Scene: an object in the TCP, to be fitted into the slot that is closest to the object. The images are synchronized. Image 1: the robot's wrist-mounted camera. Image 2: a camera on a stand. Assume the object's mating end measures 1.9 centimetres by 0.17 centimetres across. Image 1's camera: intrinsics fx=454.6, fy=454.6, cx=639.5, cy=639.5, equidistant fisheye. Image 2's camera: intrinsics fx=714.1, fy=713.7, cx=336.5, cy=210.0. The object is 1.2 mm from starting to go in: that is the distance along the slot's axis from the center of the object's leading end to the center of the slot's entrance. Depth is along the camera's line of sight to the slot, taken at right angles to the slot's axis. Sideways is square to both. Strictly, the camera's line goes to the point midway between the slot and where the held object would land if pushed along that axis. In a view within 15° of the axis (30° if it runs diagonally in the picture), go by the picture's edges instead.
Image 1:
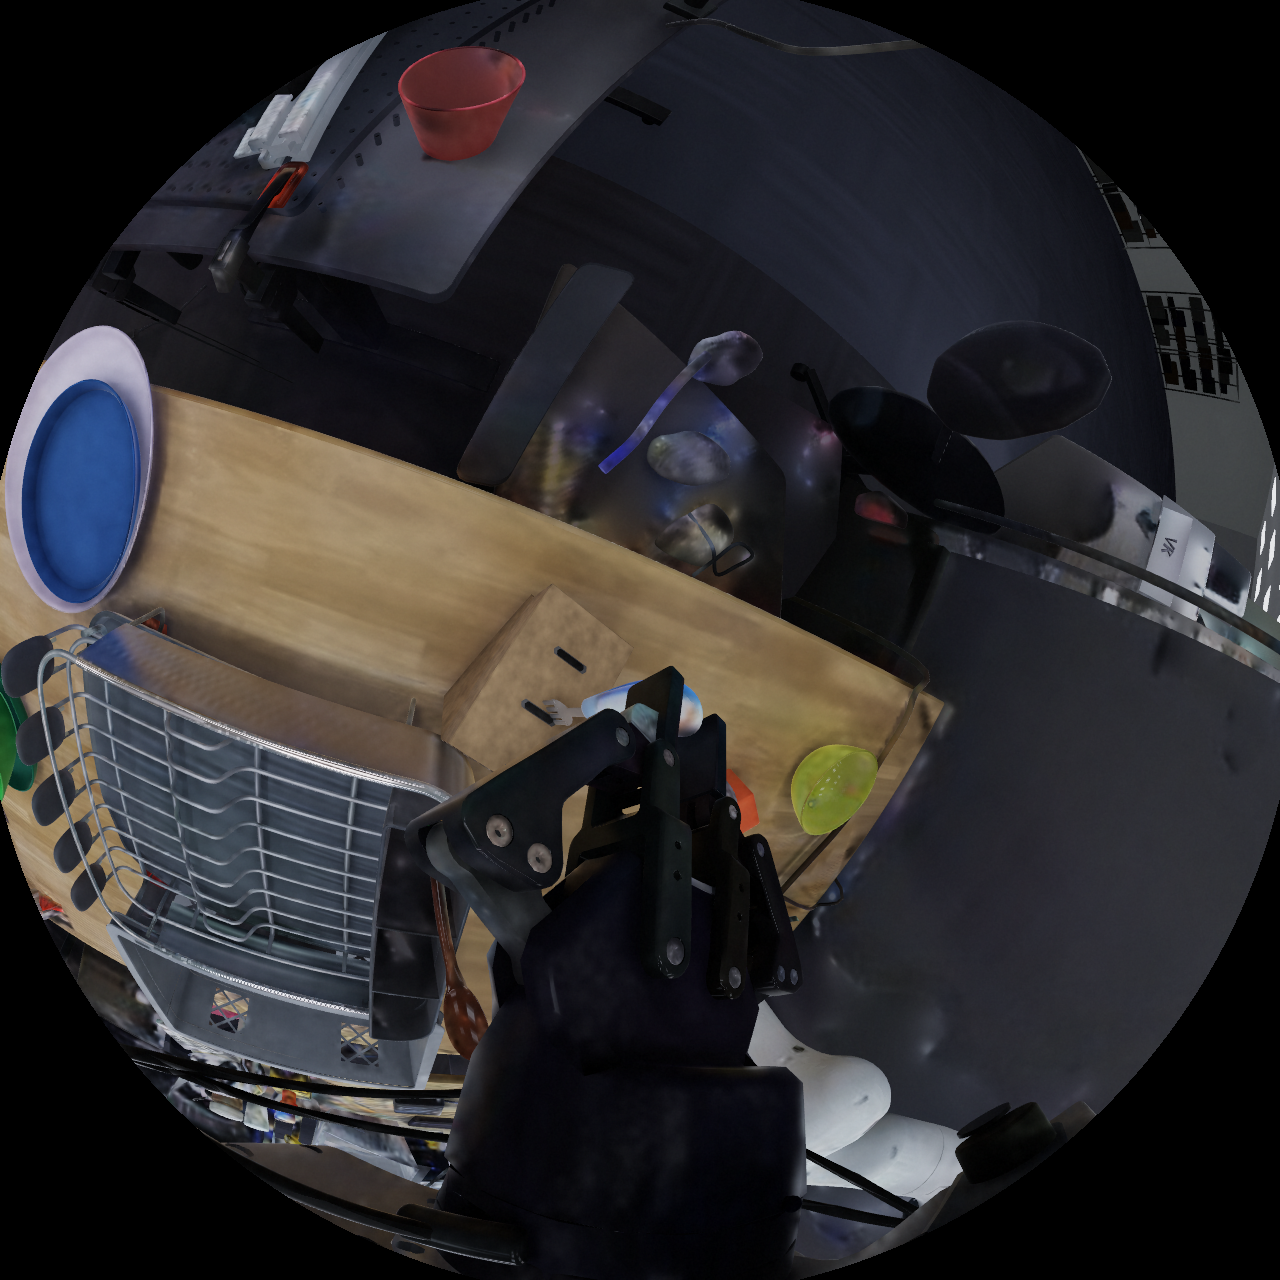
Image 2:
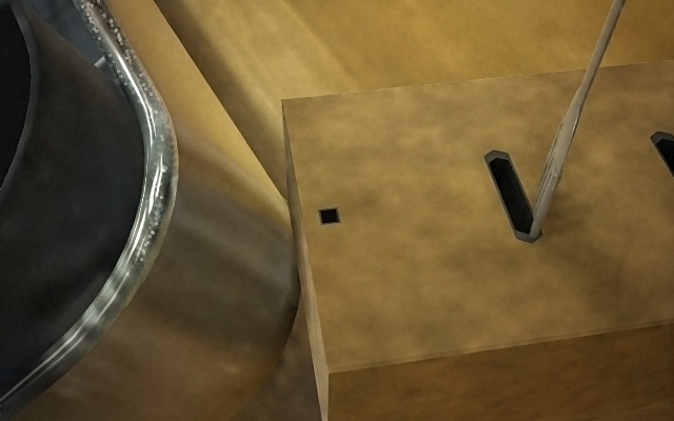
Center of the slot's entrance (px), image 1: (539, 712)
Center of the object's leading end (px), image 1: (549, 712)
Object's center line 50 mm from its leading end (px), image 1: (582, 711)
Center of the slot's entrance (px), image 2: (512, 194)
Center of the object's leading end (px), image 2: (537, 207)
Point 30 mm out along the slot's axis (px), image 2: (545, 92)
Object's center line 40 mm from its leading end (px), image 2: (595, 63)
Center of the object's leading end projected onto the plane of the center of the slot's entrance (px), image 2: (536, 210)
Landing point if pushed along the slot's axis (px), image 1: (548, 712)
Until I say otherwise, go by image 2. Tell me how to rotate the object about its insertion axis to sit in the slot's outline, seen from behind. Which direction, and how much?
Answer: Counterclockwise, 27 degrees
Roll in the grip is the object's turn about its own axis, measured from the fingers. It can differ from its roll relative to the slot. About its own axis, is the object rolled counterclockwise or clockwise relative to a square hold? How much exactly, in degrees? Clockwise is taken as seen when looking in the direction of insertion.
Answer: Clockwise, 21°
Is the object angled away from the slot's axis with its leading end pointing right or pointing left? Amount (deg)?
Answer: Left, 1°
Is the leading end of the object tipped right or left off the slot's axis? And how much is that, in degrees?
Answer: Left, 1°
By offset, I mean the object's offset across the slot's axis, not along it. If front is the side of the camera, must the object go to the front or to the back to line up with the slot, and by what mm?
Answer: To the back, 2.5 mm.
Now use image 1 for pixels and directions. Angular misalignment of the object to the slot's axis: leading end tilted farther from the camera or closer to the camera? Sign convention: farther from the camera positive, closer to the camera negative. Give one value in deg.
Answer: -1
